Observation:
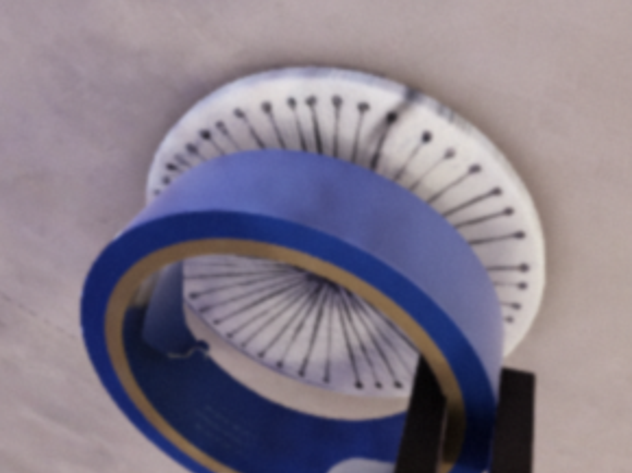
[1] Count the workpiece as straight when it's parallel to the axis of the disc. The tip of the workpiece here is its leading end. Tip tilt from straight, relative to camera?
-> 2.7° away from the camera.

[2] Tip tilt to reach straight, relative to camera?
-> 2.7° toward the camera.

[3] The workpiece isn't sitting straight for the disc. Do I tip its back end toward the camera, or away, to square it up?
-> Away

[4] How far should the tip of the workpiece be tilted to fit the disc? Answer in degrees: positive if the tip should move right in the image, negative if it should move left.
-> -2.0°

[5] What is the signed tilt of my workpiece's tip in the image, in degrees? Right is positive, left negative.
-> 2.0°

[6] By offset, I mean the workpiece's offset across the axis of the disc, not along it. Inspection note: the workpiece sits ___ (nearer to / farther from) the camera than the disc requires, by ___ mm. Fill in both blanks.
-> Farther from, 8 mm
